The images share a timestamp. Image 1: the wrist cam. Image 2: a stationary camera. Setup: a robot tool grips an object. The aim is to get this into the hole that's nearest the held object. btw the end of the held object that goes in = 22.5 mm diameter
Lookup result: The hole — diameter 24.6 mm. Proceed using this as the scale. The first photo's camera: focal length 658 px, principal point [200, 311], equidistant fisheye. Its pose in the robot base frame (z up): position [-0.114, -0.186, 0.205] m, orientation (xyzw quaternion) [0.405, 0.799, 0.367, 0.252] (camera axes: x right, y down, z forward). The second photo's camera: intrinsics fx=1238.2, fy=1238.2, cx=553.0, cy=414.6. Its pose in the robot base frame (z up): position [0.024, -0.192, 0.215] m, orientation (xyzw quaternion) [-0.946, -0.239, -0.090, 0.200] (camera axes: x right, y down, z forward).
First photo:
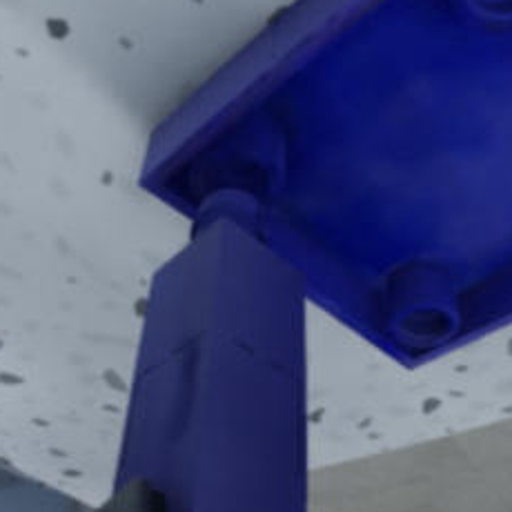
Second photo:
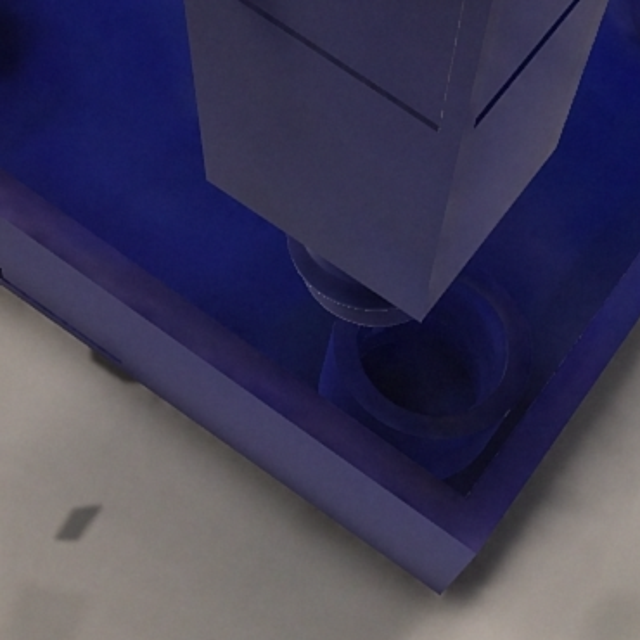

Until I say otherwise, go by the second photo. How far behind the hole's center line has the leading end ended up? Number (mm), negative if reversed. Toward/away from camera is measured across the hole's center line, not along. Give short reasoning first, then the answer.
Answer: The second photo: leading end at [375, 261], hole at [434, 344]
The first photo: leading end at [232, 214], hole at [236, 184]
Let g be the gap along the axis, d the offset away from the second photo's camera, and s the offset to the right in the second photo
s ≈ -12.4 mm
In the second photo it looks 7.0 mm out along the axis: 0.43 g + 0.9 d + 0.07 s = 7.0
In the first photo it looks 9.4 mm out along the axis: 0.66 g + 0.28 d + 0.69 s = 9.4
Solving: g = 29.5 mm, d = -5.3 mm
=> -5.3
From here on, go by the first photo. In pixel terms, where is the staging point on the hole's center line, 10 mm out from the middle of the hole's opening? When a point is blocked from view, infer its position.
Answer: [234, 203]
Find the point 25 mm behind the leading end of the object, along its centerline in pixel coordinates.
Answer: [228, 272]
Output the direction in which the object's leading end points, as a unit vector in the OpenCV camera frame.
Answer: [0.09, -0.74, 0.66]
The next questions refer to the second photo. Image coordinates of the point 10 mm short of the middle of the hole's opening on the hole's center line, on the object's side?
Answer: [445, 319]
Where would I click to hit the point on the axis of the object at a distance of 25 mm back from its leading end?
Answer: [388, 165]
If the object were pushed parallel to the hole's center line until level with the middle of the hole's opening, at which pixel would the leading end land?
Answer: [350, 343]
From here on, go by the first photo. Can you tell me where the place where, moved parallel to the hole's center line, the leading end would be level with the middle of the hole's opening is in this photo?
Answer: [238, 154]
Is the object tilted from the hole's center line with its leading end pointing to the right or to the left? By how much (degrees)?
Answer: left, 1°
